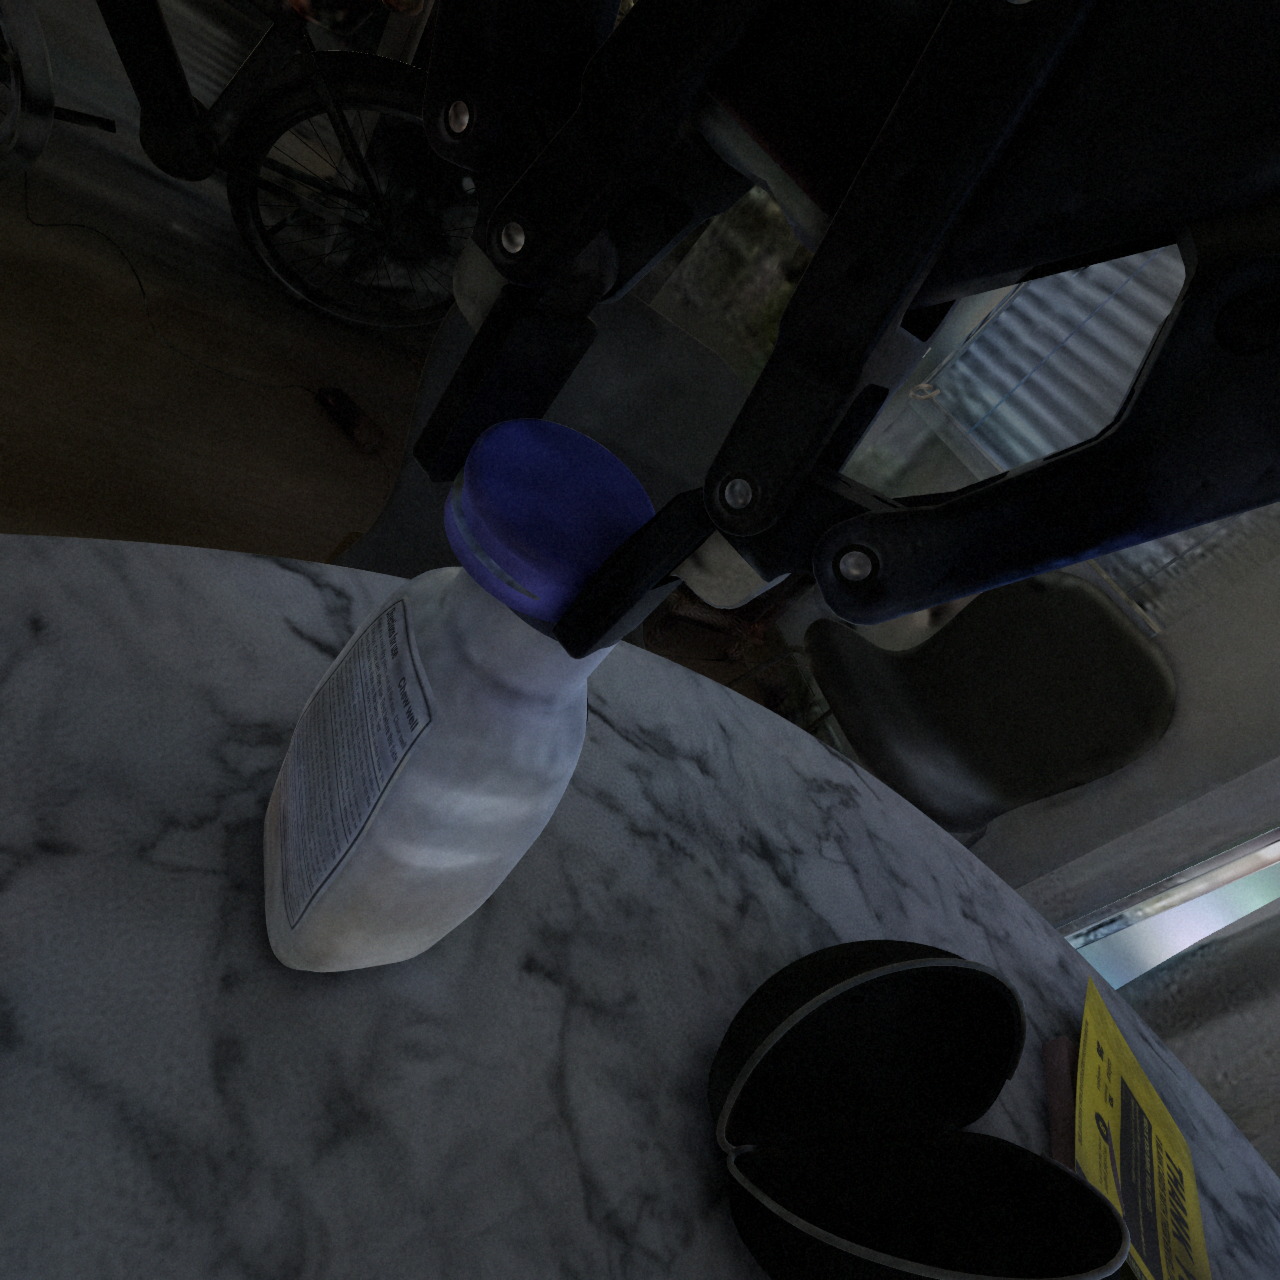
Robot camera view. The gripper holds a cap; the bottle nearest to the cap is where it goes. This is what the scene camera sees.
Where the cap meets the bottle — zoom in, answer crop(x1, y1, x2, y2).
crop(340, 360, 720, 740)
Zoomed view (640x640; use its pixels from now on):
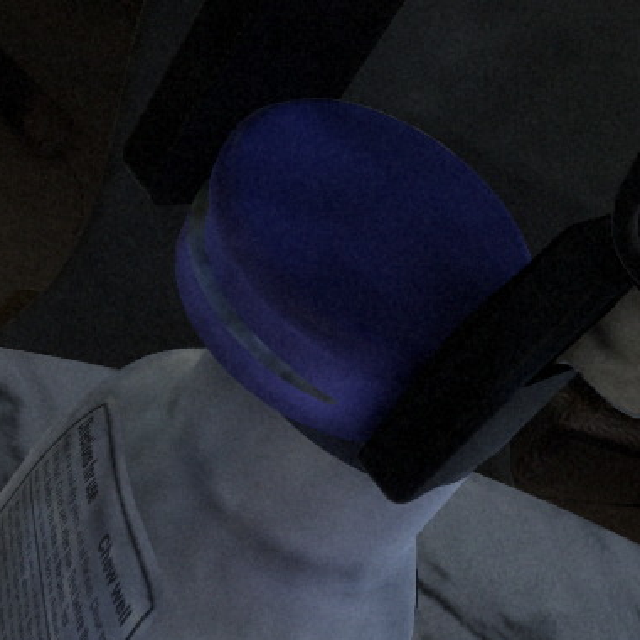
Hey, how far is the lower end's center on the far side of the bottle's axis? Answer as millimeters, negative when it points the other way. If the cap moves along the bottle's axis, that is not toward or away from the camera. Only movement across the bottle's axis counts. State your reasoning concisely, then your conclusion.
Lower end at [336, 306], bottle at [365, 372]
Gap along the axis ≈ 4.5 mm
Pushed straight on, it lands at [318, 332]
Its miss has a component of 4.7 px away from the camera
Scale that way ≈ 4.44 px/mm
Offset = 4.7 / 4.44 = 1.1 mm
Answer: 1.1
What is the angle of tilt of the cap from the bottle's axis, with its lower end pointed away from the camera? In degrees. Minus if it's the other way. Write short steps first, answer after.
If it were straight, the cap would be seen about 59° from end-on
It's seen about 49° from end-on
Its top leans 59 - 49 = 10° towards the camera, so its lower end points away from the camera
Answer: 10
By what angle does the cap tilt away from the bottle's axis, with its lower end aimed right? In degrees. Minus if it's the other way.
1
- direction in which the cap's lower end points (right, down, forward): [-0.51, 0.54, 0.67]
